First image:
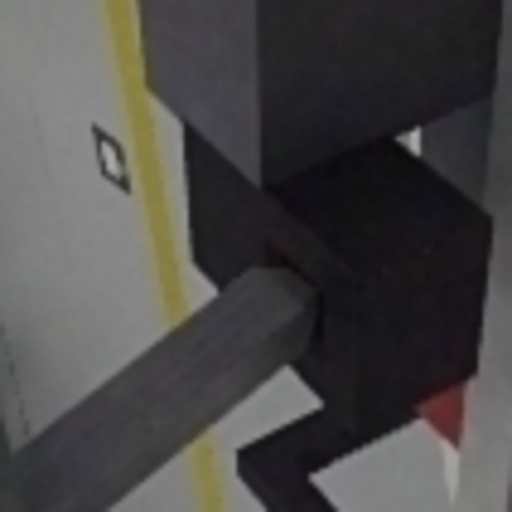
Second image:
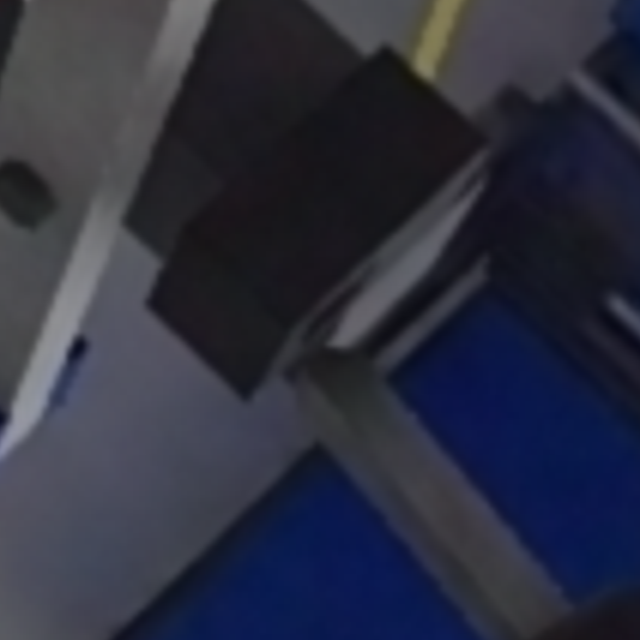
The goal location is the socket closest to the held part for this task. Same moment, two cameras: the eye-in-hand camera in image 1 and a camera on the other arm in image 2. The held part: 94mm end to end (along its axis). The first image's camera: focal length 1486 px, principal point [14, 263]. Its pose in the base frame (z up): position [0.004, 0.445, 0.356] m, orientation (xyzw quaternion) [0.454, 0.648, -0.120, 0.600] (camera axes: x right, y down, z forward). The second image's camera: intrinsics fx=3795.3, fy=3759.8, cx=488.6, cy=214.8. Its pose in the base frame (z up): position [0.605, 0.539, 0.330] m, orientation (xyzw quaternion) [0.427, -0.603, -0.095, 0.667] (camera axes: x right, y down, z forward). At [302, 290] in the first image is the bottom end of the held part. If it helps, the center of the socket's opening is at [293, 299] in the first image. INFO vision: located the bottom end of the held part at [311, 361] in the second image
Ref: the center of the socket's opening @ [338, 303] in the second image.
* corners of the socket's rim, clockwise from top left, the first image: [266, 238], [321, 292], [320, 360], [267, 306]
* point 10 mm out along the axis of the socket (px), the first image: [228, 330]
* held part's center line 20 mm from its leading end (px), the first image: [183, 384]
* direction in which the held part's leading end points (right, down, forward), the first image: [0.78, -0.56, 0.29]
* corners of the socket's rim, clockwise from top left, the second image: [317, 315], [378, 258], [357, 292], [298, 348]
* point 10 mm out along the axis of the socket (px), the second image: [391, 354]
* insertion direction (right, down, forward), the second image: [-0.72, -0.68, 0.09]
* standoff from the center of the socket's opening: 2.4 mm
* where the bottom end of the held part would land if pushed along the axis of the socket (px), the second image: [298, 349]
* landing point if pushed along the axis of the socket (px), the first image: [318, 282]
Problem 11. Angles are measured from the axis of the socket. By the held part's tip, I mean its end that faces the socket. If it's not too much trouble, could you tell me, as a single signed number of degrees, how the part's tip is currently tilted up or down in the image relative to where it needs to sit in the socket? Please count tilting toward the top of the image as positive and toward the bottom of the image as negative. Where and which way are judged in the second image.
+6°
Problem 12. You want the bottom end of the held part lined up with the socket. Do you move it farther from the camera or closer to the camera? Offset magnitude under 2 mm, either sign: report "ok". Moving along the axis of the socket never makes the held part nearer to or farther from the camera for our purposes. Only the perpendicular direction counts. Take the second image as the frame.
closer
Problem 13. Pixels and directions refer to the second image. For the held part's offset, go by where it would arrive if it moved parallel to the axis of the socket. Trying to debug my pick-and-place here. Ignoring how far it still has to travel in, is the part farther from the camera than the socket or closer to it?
Farther
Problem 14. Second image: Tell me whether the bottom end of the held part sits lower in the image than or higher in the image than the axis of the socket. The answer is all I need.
lower
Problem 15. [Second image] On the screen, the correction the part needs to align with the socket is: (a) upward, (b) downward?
(a) upward
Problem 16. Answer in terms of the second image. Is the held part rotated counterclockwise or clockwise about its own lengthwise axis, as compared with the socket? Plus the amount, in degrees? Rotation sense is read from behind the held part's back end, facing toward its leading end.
5 deg clockwise
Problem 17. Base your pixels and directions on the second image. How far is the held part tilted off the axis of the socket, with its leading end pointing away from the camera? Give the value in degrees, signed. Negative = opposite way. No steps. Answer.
10
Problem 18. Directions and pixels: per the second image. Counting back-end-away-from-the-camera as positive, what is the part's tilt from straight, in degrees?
-10 degrees
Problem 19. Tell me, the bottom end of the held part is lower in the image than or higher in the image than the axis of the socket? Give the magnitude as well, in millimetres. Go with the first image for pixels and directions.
0.6 mm higher
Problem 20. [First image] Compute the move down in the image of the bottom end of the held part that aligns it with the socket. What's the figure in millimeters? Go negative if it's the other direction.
0.6
